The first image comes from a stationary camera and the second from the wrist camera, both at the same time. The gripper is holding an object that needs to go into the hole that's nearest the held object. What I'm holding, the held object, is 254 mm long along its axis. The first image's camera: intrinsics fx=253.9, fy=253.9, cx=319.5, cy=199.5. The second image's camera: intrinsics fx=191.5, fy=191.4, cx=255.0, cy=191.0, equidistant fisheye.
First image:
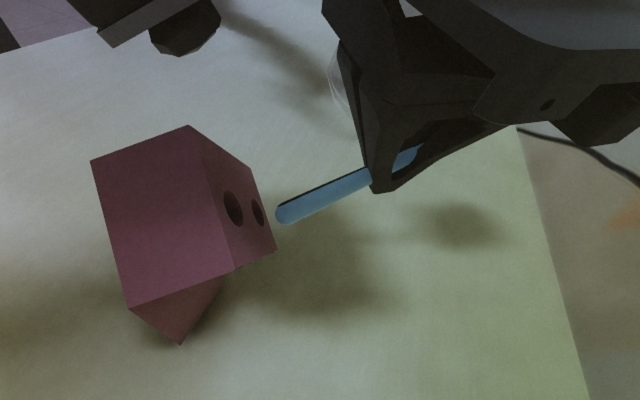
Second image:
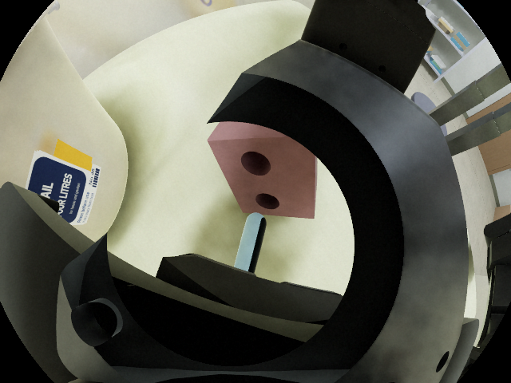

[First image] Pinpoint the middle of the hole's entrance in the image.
[257, 212]
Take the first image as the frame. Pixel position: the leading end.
[276, 218]
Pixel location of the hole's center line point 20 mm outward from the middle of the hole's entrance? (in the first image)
[292, 200]
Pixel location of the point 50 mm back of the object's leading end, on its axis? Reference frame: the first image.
[358, 181]
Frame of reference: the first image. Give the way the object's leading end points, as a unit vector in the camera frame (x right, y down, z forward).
[-0.90, 0.41, 0.14]
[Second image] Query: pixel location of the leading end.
[258, 215]
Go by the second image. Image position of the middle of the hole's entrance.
[267, 201]
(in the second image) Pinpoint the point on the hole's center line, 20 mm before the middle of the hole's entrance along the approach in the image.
[260, 228]
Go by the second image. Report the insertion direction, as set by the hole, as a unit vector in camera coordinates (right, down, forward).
[0.25, -0.78, 0.58]
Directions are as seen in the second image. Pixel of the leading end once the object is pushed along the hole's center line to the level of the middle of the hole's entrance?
[260, 206]
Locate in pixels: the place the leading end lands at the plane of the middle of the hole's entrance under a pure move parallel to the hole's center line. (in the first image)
[264, 222]
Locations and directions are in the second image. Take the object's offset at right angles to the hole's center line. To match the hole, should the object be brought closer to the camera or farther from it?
Closer
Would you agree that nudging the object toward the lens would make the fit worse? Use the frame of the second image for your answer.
No
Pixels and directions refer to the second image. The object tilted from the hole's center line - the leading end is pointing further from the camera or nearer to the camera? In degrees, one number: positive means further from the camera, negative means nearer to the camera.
9
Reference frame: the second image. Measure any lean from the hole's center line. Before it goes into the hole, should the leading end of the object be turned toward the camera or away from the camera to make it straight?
toward
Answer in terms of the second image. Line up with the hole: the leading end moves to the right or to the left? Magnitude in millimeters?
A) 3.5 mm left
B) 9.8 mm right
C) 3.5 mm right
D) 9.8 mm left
C
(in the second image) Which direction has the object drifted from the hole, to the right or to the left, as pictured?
It has drifted to the left.
